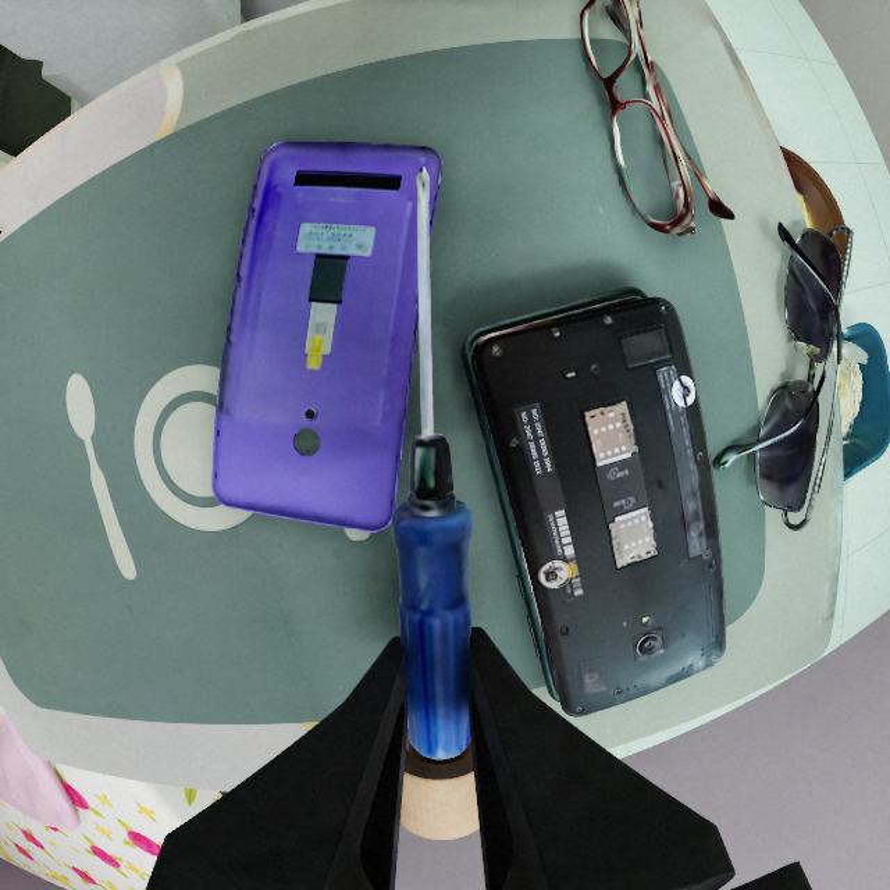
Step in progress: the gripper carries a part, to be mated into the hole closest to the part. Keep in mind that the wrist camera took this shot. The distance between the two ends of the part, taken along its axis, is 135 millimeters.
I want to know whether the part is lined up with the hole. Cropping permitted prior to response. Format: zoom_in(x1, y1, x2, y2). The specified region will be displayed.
zoom_in(300, 540, 650, 890)
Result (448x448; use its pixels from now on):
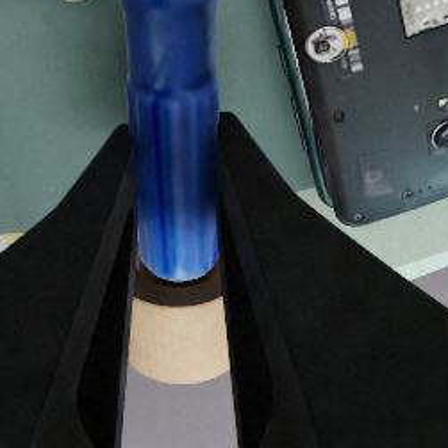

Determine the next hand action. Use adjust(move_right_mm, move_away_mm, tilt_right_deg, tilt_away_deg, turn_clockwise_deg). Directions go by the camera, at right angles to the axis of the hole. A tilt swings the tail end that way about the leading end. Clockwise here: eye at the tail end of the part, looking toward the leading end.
adjust(-0.2, 12.4, 0, 5, 0)

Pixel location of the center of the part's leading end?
(179, 259)

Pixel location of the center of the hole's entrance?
(178, 256)

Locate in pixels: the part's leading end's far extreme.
(178, 236)

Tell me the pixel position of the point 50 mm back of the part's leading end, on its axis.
(171, 65)

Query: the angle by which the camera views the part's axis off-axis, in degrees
40°

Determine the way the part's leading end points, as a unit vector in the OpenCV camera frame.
[0.02, 0.97, 0.23]

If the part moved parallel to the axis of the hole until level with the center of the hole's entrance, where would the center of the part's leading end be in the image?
(181, 293)
